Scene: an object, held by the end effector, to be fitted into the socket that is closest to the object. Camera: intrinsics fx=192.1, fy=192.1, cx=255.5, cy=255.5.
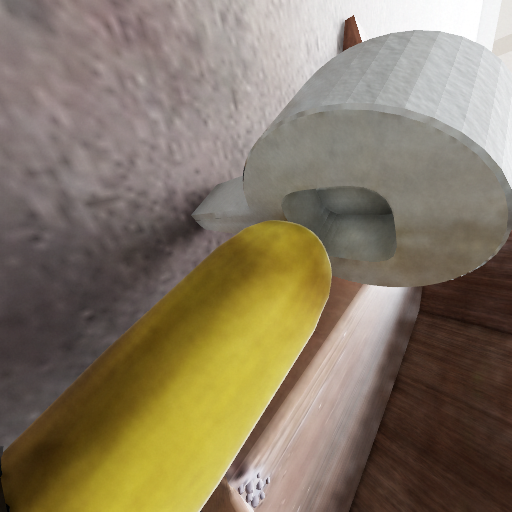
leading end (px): x=298, y=246
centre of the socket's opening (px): x=333, y=229
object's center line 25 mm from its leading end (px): x=246, y=307
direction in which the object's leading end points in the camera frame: [0.64, -0.70, 0.31]
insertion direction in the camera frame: [0.51, -0.80, 0.33]
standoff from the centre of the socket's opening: 9.2 mm
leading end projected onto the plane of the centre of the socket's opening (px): x=309, y=224
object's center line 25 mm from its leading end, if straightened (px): x=258, y=316

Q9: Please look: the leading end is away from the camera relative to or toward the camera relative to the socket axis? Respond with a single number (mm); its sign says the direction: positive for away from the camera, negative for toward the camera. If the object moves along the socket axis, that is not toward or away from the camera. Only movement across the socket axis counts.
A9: 3.0

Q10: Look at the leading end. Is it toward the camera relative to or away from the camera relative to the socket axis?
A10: away

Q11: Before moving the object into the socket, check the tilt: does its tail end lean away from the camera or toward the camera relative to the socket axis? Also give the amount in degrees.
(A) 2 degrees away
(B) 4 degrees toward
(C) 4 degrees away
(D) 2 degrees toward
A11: D

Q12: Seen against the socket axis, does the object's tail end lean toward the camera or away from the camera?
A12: toward

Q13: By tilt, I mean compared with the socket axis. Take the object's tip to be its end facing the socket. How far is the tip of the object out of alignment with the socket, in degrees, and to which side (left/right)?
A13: 10 degrees, right

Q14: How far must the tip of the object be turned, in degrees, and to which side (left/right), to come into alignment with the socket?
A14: 10 degrees, left
